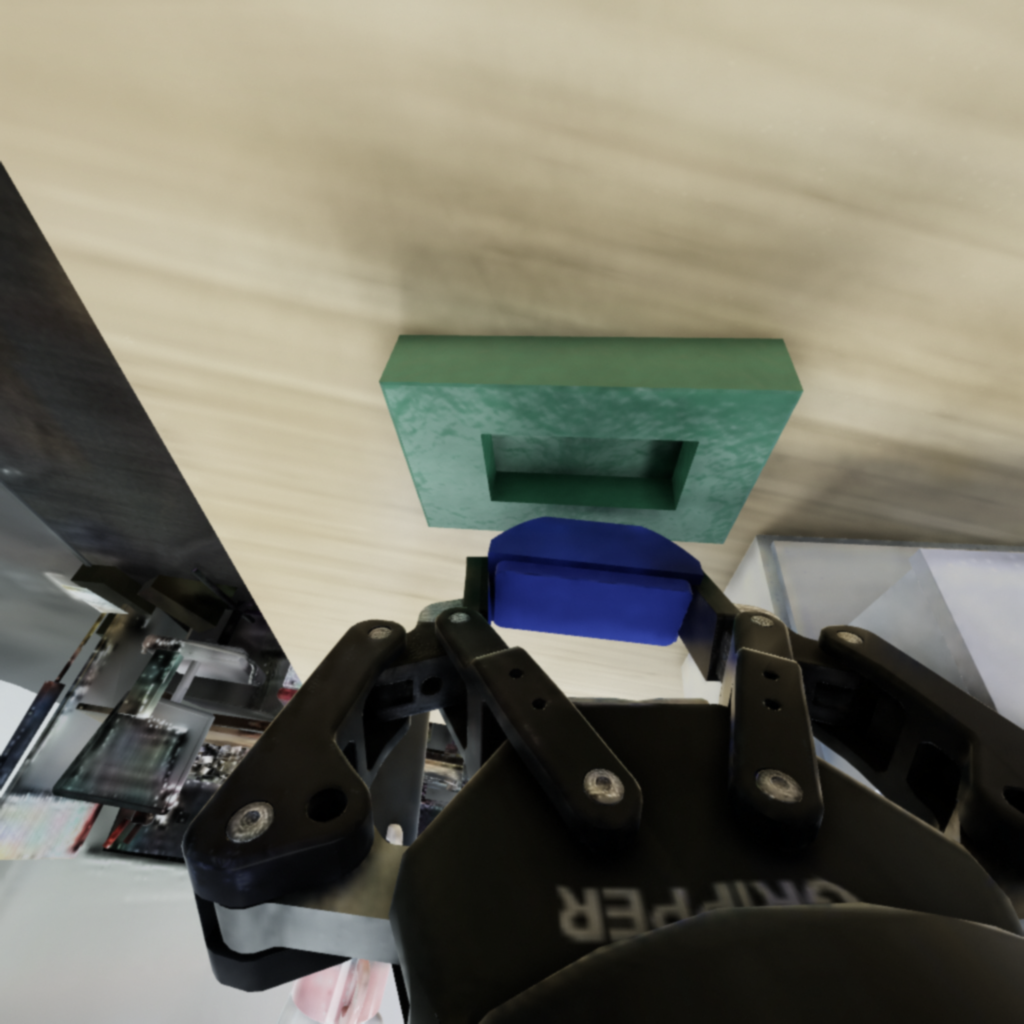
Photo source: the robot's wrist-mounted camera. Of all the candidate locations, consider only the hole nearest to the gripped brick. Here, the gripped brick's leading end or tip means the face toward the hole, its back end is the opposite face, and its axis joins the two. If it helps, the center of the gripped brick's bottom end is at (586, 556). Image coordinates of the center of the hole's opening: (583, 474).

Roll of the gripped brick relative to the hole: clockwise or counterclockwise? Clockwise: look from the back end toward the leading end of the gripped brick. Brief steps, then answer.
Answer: Across its leading end, its midline runs from (531, 550) to (641, 562)
Matched to the hole, that would run from (531, 554) to (642, 559)
So it's rolled about 5° clockwise
=> Clockwise
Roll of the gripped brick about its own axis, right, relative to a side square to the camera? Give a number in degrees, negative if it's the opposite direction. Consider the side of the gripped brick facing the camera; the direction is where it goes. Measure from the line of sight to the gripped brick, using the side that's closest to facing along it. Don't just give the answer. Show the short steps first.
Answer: Across its leading end, its midline runs from (531, 550) to (641, 562)
Square to the camera, that would run from (531, 557) to (642, 556)
So it's rolled about 9° right
=> 9
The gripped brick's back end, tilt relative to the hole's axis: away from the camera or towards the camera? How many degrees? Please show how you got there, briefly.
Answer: Leading end at (586, 556)
20 mm back along its center line: (587, 600)
If it were straight, that would be at (584, 609)
The difference has a component of 7.1 px towards the camera
At about 1.42 px/mm, that's 7.1 / 1.42 = 5.0 mm
Its back end leans asin(5.0 / 20) = 14° that way, so its leading end points away from the camera
=> Towards, 14°
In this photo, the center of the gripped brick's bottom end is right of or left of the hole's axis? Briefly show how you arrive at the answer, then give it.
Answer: Leading end at (586, 556), hole at (583, 474)
Gap along the axis ≈ 14.9 mm
Pushed straight in, it lands at (586, 522)
Its miss has a component of 4.2 px right
Scale that way ≈ 2.92 px/mm
Offset = 4.2 / 2.92 = 1.4 mm
=> Right
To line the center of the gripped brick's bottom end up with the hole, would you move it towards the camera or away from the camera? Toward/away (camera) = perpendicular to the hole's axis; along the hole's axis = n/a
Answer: Towards
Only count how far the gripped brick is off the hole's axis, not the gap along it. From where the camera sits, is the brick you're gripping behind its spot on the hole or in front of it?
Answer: Behind
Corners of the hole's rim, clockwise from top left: (480, 433), (699, 441), (675, 510), (490, 501)
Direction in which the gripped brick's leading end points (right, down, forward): [0.10, -0.62, 0.78]
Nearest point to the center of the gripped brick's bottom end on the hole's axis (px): (582, 510)
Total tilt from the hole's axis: 15°
